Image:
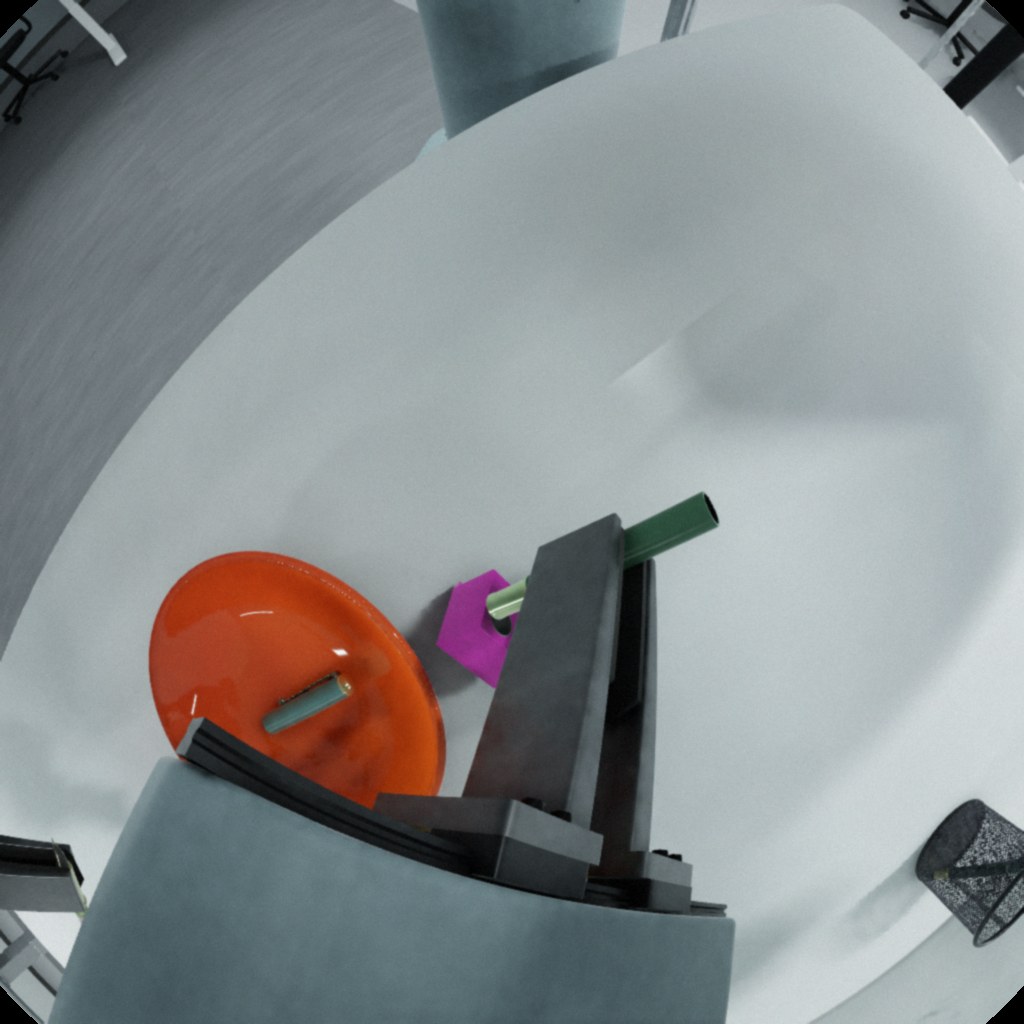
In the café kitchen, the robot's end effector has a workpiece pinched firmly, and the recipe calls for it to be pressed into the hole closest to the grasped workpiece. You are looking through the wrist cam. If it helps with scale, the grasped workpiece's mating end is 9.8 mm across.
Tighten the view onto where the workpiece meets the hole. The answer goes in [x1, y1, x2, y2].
[440, 550, 560, 670]
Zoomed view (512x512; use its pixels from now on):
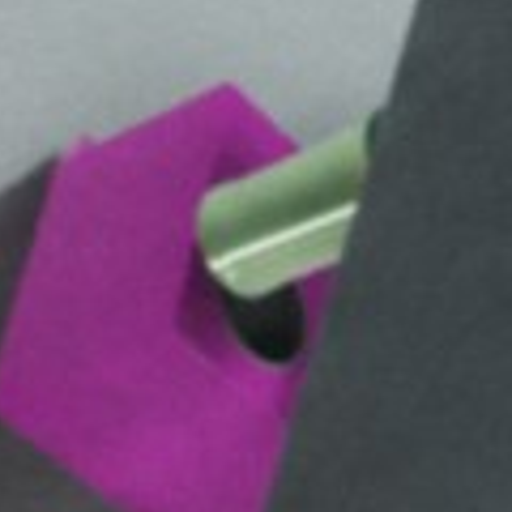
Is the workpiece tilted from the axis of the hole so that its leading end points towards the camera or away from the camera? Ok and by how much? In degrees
3° away
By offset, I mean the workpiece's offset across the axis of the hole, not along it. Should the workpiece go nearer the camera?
No
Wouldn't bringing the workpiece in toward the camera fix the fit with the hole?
No
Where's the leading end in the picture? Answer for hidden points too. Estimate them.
(232, 243)
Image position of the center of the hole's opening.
(262, 302)
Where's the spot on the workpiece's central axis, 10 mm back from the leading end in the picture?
(321, 206)
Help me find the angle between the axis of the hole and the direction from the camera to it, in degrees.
55
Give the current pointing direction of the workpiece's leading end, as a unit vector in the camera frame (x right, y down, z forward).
[-0.75, 0.42, 0.51]
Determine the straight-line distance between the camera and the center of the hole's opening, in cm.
18.5 cm
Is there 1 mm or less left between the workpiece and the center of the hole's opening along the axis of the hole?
No
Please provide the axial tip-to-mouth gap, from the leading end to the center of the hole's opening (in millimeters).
5
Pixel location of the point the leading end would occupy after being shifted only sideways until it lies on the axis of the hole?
(309, 283)
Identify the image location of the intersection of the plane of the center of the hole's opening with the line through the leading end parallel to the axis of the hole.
(185, 263)
